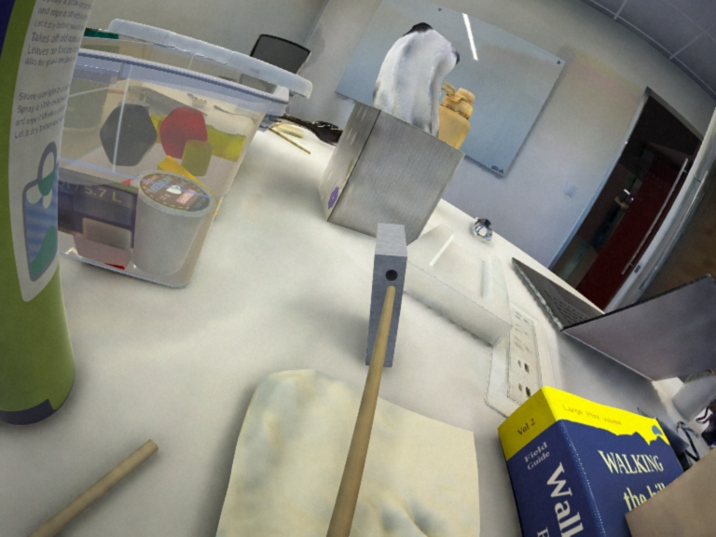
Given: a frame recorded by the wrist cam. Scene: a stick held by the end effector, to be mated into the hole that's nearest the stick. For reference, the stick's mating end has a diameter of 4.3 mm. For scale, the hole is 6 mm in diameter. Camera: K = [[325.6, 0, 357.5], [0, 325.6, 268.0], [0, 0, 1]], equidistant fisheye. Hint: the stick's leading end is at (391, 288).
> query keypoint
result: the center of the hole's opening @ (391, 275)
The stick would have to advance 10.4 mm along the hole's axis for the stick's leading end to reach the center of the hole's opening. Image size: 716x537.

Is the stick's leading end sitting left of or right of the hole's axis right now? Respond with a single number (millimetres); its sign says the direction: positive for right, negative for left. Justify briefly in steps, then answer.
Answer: Leading end at (391, 288), hole at (391, 275)
Gap along the axis ≈ 10.4 mm
Pushed straight in, it lands at (391, 278)
Its miss has a component of 0.2 px left
Scale that way ≈ 2.06 px/mm
Offset = 0.2 / 2.06 = 0.1 mm
Answer: -0.1
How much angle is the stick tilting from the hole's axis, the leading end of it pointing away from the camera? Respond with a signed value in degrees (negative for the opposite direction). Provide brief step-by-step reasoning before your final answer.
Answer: If it were straight, the stick would be seen about 30° from end-on
It's seen about 35° from end-on
Its back end leans 35 - 30 = 5° away from the camera, so its leading end points toward the camera
Answer: -5
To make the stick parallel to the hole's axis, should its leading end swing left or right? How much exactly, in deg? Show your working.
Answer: Leading end at (391, 288)
50 mm back along its center line: (375, 372)
If it were straight, that would be at (390, 364)
The difference has a component of 15.2 px left
At about 3.0 px/mm, that's 15.2 / 3.0 = 5.1 mm
Its back end leans asin(5.1 / 50) = 6° that way, so its leading end points right
Answer: Left, 6°
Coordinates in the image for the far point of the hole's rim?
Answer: (391, 280)
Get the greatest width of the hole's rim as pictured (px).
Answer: 12 px
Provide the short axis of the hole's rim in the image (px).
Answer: 11 px
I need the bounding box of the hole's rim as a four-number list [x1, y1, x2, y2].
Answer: [385, 269, 397, 280]
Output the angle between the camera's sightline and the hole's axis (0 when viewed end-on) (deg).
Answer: 27°
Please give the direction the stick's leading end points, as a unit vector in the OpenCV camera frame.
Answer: [0.19, -0.51, 0.84]
